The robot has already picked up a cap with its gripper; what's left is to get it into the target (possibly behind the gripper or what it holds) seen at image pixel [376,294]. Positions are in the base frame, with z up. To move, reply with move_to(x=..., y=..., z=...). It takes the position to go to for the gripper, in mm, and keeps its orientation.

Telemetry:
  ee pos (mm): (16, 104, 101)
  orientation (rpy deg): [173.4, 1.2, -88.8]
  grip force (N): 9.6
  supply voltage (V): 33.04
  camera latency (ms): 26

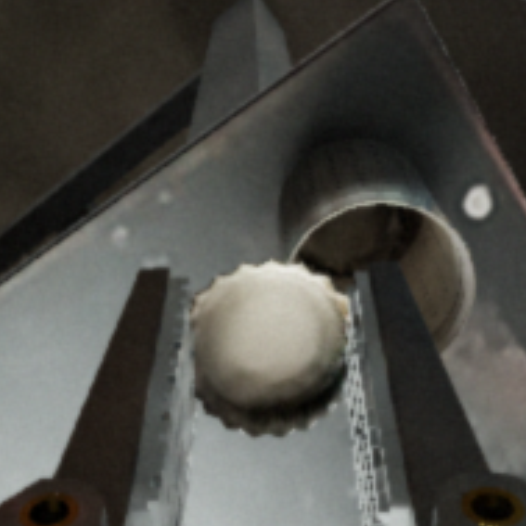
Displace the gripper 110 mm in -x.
move_to(x=-94, y=104, z=101)
